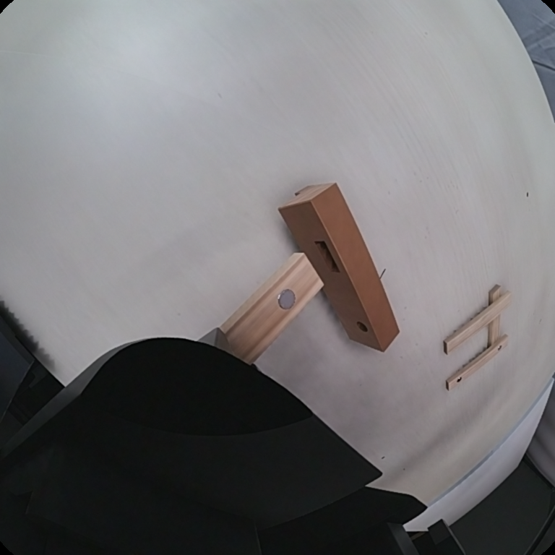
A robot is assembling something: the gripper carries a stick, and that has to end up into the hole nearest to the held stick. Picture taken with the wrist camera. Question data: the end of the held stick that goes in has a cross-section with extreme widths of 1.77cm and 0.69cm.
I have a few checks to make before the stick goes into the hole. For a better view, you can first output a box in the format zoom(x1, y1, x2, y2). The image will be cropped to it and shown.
zoom(160, 160, 390, 390)
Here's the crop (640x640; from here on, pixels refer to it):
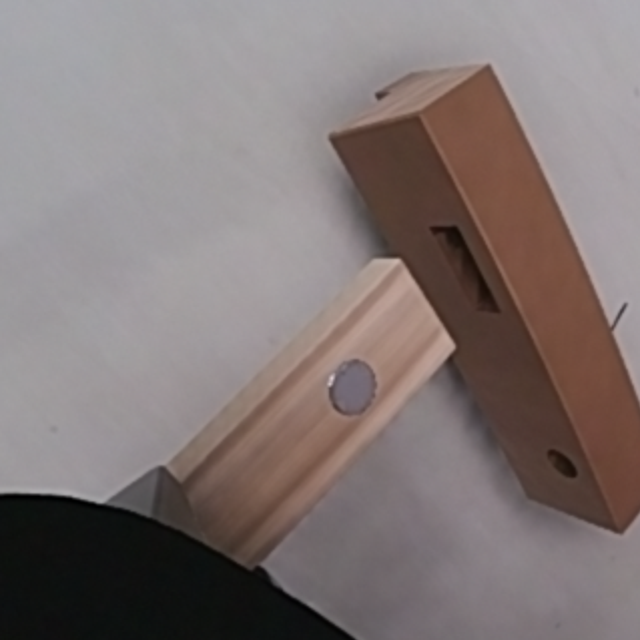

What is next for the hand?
Tilt the stick's tail end 5 deg up in the image, pivoting on its leading end. Shift the stick 1 mm down in the image and 15 mm away from the camera. Then slide it straight in.

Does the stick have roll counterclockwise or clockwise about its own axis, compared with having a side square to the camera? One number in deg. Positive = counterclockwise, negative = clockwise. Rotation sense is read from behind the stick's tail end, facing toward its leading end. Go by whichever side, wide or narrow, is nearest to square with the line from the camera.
-29

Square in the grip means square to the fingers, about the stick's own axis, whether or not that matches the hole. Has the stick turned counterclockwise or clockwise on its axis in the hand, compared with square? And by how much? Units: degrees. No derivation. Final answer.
0 deg

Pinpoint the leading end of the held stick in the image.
(416, 302)

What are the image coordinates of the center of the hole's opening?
(465, 270)

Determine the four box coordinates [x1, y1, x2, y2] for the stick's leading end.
[373, 257, 457, 347]

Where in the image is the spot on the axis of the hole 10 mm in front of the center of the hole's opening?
(429, 302)

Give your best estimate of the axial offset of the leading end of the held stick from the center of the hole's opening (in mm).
19 mm

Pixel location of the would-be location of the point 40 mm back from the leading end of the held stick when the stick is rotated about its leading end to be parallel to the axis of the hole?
(213, 476)

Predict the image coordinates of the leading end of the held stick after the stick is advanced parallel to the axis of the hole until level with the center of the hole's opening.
(495, 233)

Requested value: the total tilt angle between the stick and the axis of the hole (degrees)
6 deg
